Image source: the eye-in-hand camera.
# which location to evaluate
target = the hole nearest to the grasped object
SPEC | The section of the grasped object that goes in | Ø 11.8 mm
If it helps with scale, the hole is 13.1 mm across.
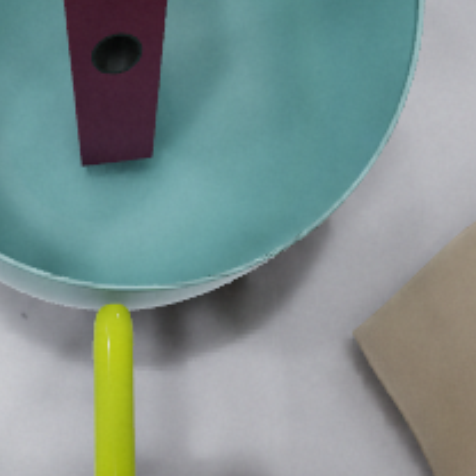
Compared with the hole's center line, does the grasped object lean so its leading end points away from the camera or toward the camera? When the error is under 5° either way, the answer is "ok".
ok
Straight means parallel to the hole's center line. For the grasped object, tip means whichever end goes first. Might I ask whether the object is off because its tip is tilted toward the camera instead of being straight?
No
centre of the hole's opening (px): (116, 54)
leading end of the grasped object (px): (112, 307)
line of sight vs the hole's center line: 51.2°
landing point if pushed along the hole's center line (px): (104, 55)
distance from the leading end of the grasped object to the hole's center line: 3.7 mm
